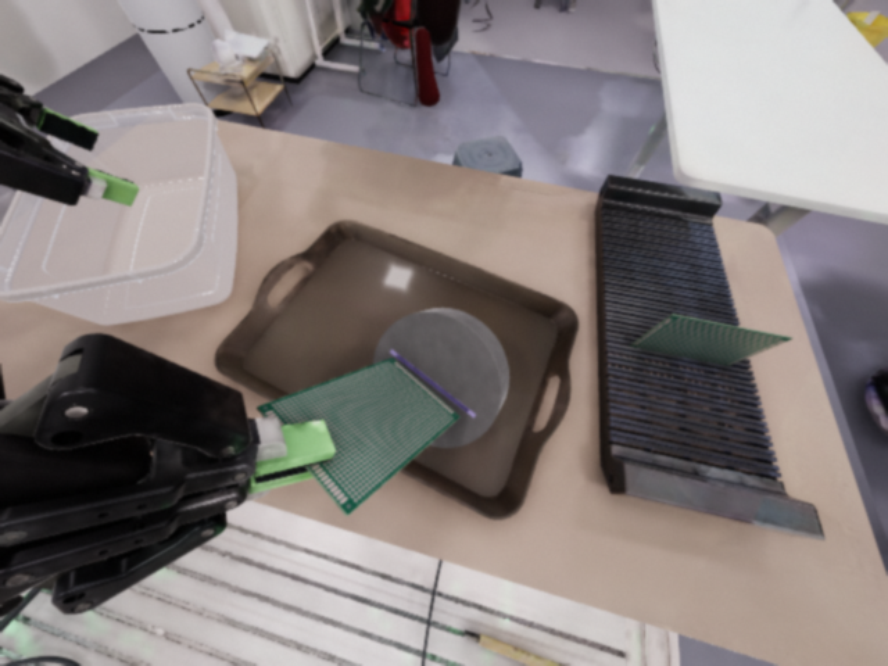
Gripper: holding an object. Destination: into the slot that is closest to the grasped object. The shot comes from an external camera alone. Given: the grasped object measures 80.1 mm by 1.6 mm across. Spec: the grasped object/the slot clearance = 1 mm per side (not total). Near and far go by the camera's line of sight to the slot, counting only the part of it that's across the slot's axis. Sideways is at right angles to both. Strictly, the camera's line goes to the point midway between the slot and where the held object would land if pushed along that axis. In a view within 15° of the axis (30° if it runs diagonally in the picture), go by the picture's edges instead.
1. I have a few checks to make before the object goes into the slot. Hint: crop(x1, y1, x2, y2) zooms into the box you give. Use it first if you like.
crop(280, 310, 510, 540)
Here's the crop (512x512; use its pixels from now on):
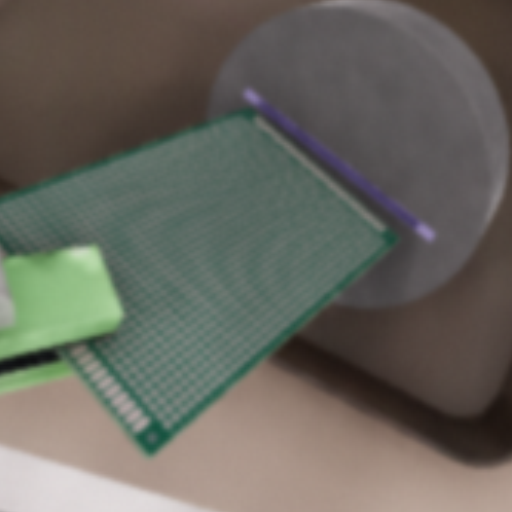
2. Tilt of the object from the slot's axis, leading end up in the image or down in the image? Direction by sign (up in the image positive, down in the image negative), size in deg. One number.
-5
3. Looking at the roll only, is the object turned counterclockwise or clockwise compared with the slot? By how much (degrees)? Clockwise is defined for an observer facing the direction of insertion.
Counterclockwise, 1°
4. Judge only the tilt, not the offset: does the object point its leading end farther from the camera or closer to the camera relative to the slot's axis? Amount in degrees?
Closer, 5°
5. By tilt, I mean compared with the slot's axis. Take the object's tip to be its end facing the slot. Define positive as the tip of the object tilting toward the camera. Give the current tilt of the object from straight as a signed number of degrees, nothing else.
5
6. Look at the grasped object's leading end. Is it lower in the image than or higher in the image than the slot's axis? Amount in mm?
Higher, 1.0 mm
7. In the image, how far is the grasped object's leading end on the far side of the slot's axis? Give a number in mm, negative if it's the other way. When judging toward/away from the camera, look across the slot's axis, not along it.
0.4
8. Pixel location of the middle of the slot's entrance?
[335, 162]
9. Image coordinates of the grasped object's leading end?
[320, 170]
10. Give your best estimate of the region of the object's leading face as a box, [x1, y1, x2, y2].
[248, 106, 400, 241]
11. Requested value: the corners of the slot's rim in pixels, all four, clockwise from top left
[260, 98], [420, 222], [415, 229], [257, 105]
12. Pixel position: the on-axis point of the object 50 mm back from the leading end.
[235, 218]
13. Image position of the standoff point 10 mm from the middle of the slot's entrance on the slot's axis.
[325, 170]
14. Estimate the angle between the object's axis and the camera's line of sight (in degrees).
39°
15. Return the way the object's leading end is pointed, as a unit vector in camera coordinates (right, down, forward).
[0.50, -0.16, 0.85]
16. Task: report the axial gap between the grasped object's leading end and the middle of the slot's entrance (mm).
12.1 mm
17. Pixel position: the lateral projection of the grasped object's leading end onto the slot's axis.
[322, 172]
